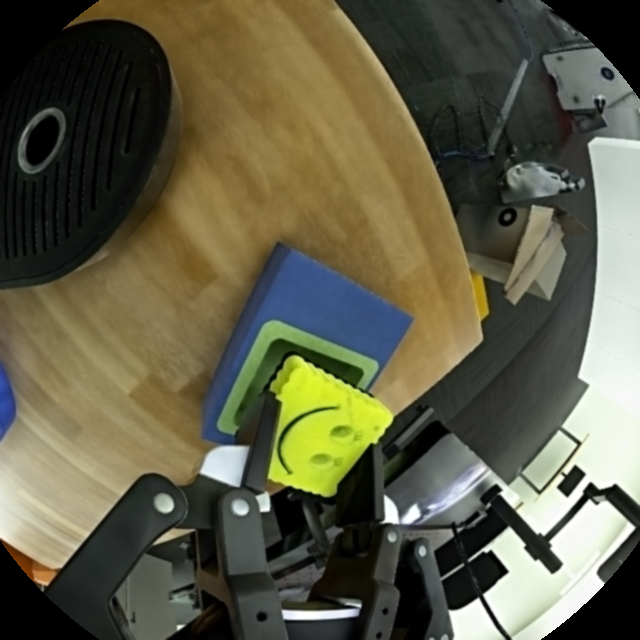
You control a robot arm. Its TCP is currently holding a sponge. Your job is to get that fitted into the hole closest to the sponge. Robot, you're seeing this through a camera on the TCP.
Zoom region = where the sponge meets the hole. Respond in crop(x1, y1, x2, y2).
crop(150, 230, 410, 490)
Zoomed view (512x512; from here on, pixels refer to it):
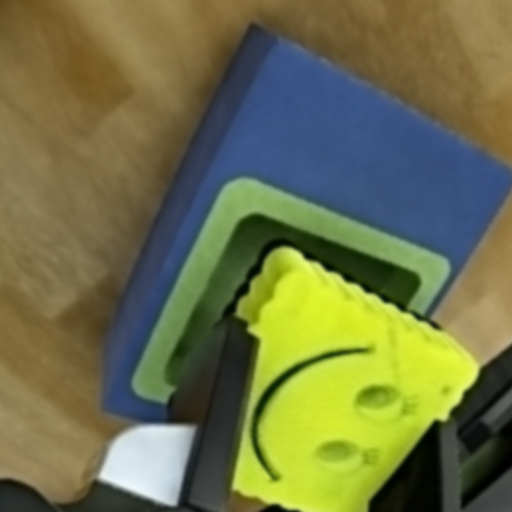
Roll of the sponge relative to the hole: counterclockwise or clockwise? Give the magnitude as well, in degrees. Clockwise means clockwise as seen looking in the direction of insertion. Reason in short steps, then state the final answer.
Across its leading end, its midline runs from (253, 447) to (366, 283)
Matched to the hole, that would run from (264, 450) to (354, 278)
So it's rolled about 7° clockwise
Answer: Clockwise, 7°
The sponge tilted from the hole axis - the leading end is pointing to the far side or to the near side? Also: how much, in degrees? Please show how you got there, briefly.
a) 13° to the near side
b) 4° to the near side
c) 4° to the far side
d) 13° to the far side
If it were straight, the sponge would be seen about 45° from end-on
It's seen about 32° from end-on
Its rear end leans 45 - 32 = 13° to the near side, so its leading end points to the far side
Answer: d
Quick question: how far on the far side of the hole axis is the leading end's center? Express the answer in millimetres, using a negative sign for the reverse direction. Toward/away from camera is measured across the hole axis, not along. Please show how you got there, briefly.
Leading end at (307, 371), hole at (293, 332)
Gap along the axis ≈ 9.2 mm
Pushed straight in, it lands at (297, 347)
Its miss has a component of 14.8 px to the far side
Scale that way ≈ 3.0 px/mm
Offset = 14.8 / 3.0 = 4.9 mm
Answer: 4.9
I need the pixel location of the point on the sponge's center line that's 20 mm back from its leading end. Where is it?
(327, 418)
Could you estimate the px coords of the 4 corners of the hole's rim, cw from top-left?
(244, 207), (427, 275), (330, 418), (157, 382)
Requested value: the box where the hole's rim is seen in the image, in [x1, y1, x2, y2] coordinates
[157, 207, 427, 418]
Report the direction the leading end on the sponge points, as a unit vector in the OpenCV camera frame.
[-0.26, -0.16, 0.95]
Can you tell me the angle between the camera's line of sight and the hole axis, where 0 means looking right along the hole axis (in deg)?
41°
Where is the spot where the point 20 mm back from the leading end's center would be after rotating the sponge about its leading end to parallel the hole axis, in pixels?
(333, 432)
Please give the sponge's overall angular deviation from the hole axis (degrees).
13°
